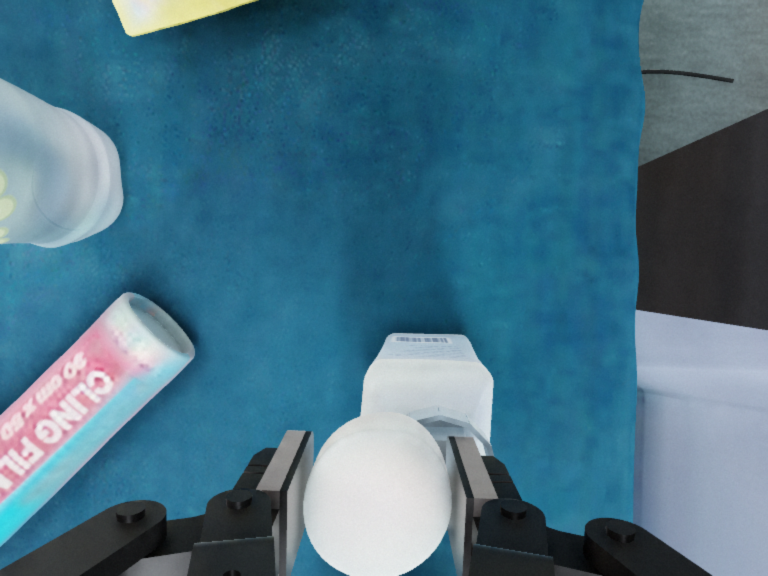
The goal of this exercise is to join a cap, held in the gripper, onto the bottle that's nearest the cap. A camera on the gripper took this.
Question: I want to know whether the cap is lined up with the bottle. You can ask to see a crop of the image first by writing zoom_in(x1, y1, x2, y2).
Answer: zoom_in(250, 210, 610, 570)
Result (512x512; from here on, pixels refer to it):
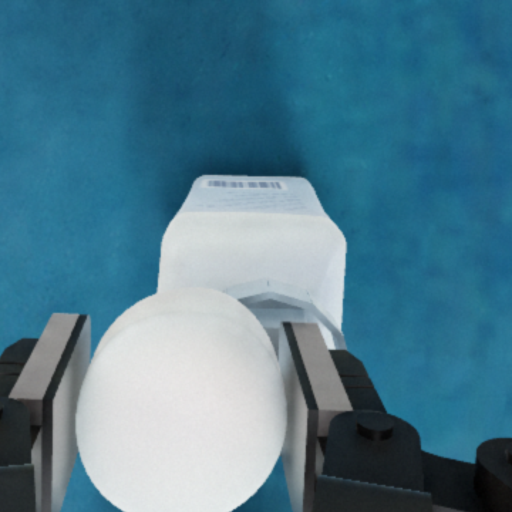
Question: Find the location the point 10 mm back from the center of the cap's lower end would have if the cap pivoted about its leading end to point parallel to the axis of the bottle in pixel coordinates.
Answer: (181, 406)
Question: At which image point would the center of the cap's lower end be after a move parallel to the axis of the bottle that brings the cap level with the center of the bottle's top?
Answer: (185, 372)
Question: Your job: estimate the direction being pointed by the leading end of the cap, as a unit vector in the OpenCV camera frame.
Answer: [0.02, -0.01, 1.00]
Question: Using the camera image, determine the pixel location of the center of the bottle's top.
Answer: (267, 376)
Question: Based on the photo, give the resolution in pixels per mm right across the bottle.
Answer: 5.2
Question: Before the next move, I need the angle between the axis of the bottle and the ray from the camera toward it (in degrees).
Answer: 20 degrees
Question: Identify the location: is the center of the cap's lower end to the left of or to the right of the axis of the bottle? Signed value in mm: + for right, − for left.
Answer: -15.7
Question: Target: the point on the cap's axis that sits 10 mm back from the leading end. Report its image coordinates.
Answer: (182, 405)
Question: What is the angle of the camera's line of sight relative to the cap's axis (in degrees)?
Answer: 20 degrees
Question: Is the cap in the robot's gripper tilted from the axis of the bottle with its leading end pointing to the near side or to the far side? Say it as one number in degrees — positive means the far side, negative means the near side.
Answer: 1
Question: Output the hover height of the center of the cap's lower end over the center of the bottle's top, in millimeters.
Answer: 6.2 mm
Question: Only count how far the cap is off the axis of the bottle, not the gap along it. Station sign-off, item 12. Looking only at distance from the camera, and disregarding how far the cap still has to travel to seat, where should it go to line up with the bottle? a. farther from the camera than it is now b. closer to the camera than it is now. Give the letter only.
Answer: a
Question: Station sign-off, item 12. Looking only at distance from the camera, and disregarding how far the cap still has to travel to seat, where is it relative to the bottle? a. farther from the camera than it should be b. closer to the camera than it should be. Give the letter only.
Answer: b
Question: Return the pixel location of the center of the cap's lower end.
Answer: (183, 384)
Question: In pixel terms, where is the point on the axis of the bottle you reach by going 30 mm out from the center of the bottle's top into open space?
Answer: (280, 447)
